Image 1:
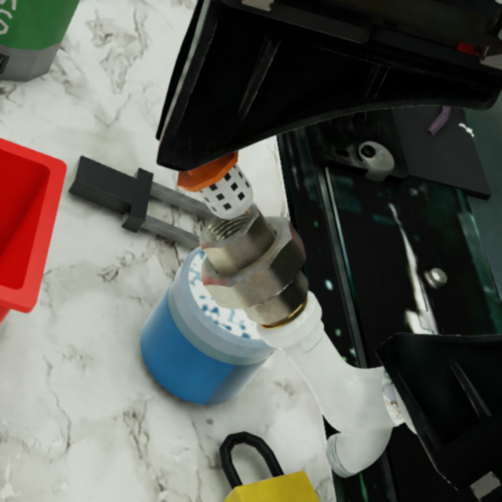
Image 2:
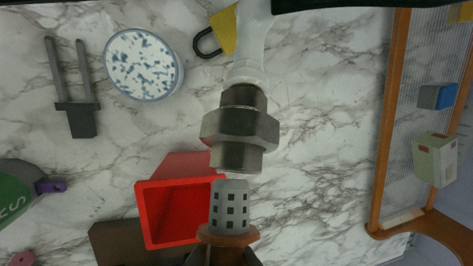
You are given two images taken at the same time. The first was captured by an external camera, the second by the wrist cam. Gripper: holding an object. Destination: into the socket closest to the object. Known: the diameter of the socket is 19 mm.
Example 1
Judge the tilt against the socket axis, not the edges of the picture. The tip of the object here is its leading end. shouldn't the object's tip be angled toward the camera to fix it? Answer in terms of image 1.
yes
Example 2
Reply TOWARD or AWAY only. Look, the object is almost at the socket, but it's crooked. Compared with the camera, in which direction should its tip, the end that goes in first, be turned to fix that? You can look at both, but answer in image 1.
TOWARD
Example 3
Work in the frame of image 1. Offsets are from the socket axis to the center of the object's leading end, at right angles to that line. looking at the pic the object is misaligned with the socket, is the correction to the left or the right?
to the left
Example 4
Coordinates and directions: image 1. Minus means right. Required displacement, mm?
7.1 mm
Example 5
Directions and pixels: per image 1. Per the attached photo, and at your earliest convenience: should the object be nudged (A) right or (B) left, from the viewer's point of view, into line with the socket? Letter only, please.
B
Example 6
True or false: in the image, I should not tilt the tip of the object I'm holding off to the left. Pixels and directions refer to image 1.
False
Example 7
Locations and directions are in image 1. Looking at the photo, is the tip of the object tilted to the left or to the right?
To the right.
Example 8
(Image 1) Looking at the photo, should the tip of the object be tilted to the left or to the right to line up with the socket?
To the left.
